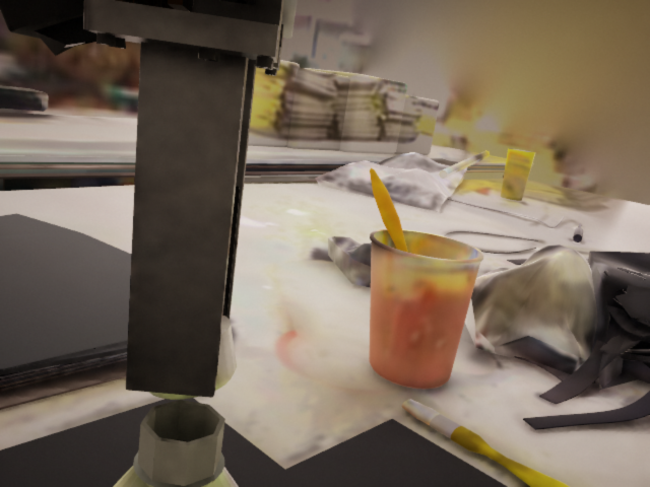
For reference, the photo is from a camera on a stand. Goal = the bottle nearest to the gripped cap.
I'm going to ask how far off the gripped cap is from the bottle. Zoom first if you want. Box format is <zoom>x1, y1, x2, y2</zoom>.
<zoom>110, 307, 290, 487</zoom>
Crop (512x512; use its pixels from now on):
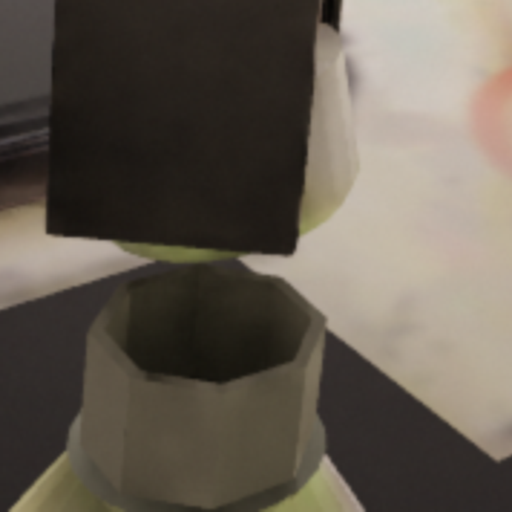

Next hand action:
Swing the gripped cap's top 12° right and 2° towards the camera, pivoting on its bottom. Move the gripped cap 1.44 cm towards the camera. Then slide it straight on.
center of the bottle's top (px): [211, 324]
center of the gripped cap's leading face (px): [227, 201]
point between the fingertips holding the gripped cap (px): [207, 140]
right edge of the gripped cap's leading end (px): [357, 184]
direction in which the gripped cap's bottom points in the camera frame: [0.06, 0.97, 0.24]
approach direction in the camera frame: [-0.14, 0.96, 0.24]
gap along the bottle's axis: 0.60 cm
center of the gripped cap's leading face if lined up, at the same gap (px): [216, 271]
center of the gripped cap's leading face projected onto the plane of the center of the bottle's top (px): [223, 251]
